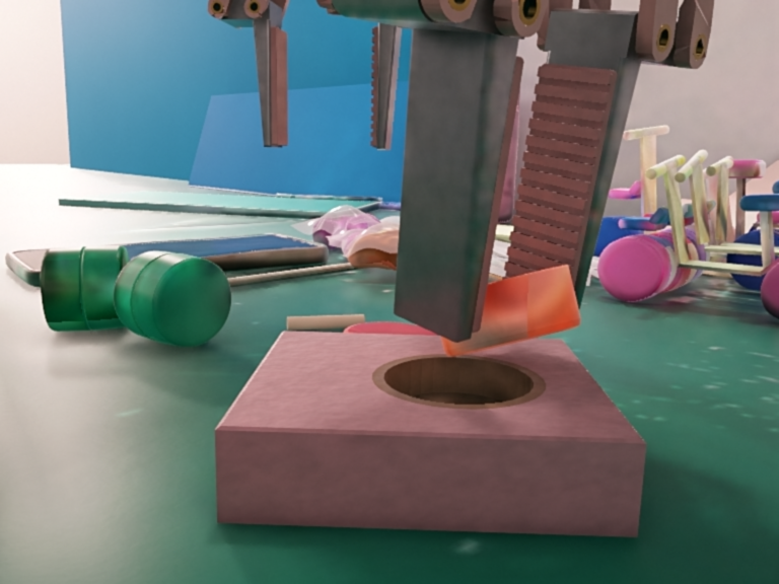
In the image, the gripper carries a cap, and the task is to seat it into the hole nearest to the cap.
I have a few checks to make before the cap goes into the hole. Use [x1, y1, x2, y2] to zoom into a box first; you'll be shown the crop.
[260, 190, 640, 570]
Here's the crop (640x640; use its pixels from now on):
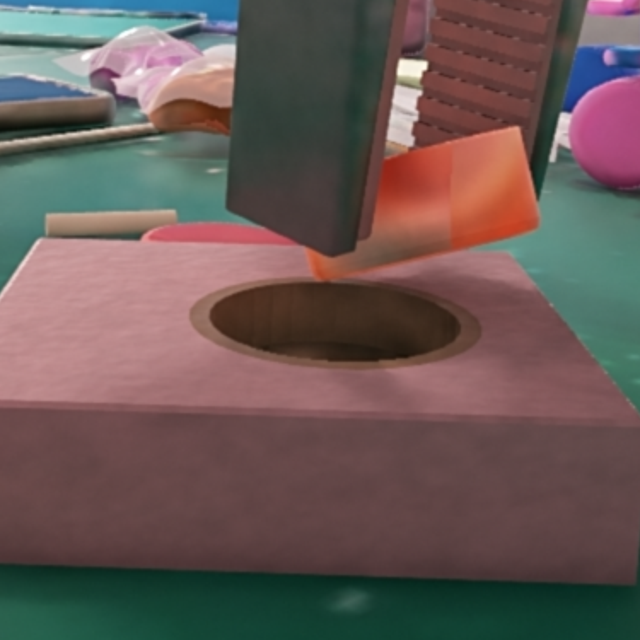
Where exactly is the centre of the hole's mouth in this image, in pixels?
x=333, y=317
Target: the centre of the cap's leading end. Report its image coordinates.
x=426, y=256
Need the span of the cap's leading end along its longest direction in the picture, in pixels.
235
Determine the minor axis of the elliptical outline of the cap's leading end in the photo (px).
3
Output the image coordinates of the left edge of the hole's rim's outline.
x=207, y=309
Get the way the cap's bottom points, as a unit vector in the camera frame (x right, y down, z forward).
[0.23, 0.97, -0.09]
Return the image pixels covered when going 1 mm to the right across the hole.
7.4
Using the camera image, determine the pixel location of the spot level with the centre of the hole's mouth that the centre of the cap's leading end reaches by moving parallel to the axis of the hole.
x=423, y=305
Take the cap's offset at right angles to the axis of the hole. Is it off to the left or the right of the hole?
right
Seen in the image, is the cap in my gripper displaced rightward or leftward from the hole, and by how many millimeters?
Rightward, 12.3 mm
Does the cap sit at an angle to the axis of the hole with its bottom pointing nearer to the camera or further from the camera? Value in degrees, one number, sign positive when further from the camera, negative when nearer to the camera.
-15
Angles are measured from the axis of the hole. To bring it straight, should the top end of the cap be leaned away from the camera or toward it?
Lean it 15 degrees toward the camera.
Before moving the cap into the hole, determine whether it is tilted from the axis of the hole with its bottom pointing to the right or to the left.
right
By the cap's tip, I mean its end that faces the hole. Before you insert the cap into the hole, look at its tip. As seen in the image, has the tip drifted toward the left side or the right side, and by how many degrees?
The right side, 17 degrees
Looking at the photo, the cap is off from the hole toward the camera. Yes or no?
No
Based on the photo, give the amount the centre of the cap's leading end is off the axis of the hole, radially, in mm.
14.7
